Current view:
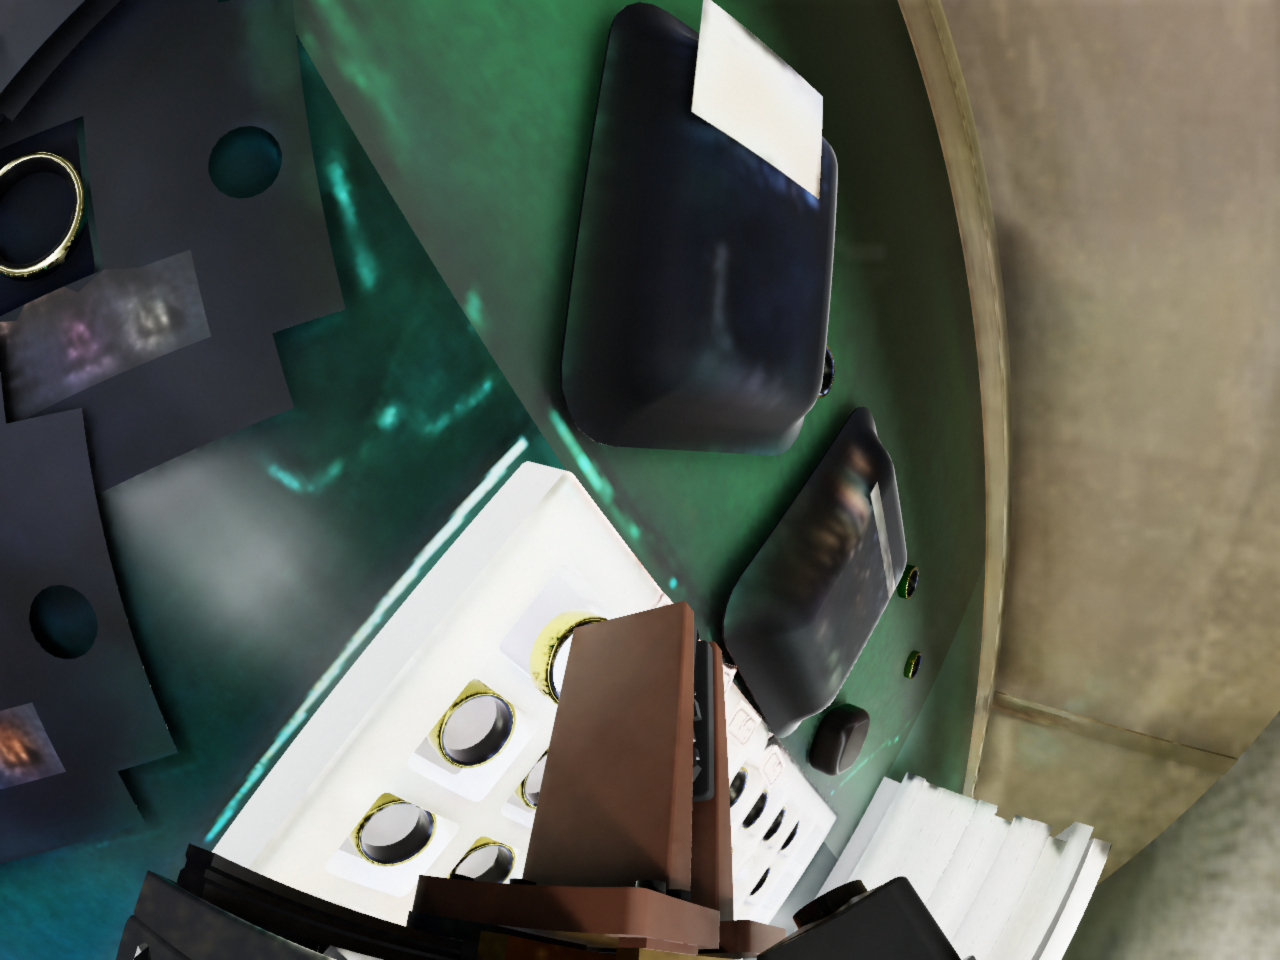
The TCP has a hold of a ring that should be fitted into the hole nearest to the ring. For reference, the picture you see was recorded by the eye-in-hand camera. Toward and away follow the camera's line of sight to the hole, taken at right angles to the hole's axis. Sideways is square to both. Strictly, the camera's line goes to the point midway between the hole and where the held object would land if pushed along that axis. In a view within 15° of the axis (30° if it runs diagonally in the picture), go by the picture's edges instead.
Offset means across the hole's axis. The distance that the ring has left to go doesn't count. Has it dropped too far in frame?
Yes
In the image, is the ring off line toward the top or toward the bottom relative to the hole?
Toward the bottom
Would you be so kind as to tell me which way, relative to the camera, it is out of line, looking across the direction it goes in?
Toward the camera
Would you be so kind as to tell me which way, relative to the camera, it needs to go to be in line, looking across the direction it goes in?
Away from the camera
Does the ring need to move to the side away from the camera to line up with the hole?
Yes
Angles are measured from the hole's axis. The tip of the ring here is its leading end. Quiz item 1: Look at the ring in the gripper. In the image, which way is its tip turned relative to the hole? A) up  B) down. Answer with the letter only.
B
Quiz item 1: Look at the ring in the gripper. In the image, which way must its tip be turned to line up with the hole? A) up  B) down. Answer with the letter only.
A
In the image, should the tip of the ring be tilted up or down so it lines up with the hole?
up
